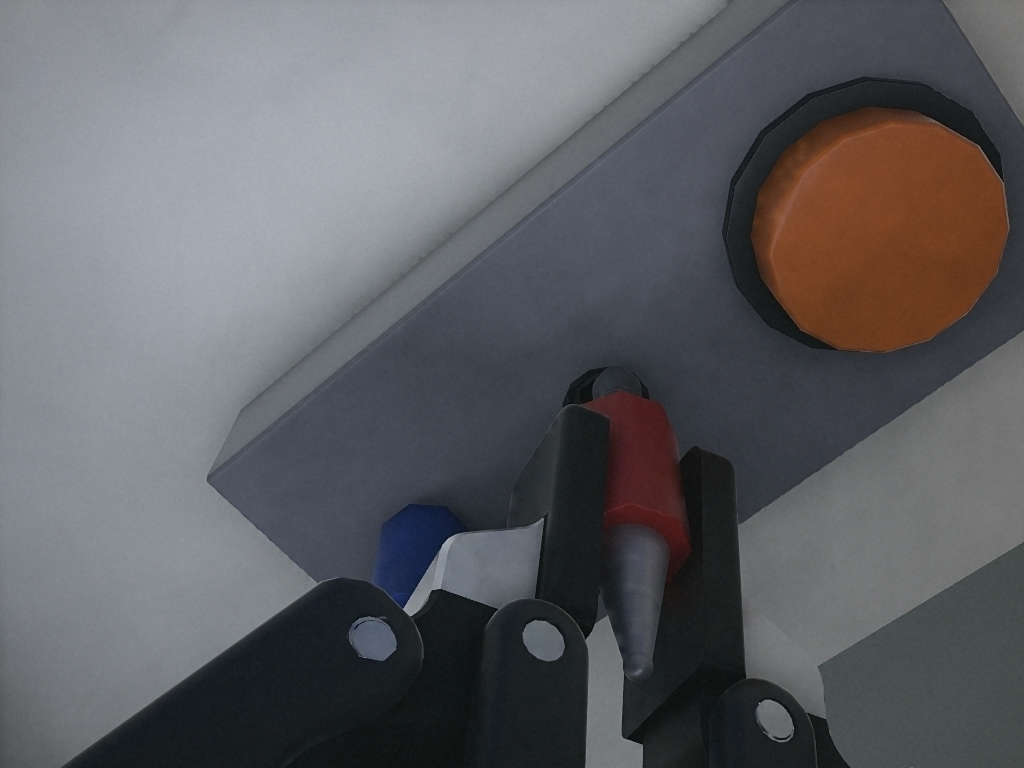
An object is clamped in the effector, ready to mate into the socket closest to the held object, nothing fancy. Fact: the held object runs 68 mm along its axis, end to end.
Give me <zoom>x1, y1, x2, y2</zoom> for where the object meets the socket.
<zoom>460, 220, 740, 500</zoom>
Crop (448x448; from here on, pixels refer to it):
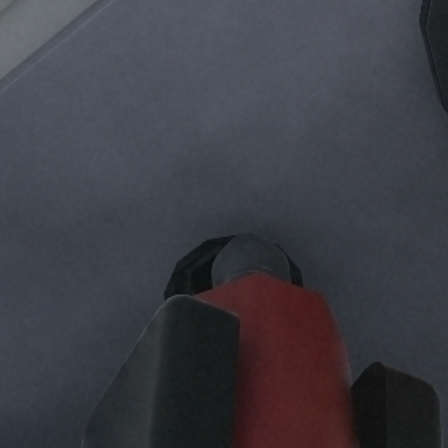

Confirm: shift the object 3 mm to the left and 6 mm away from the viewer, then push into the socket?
No. Swing the object's tail end 5° to the right and 7° toward the viewer, pivoting on its leading end. Then make that move, and push it straight in.

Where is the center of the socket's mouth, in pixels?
[234, 299]

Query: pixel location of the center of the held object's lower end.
[249, 251]

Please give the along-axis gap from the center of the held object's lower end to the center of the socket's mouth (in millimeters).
3 mm

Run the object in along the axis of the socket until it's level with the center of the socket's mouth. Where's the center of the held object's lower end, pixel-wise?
[246, 240]
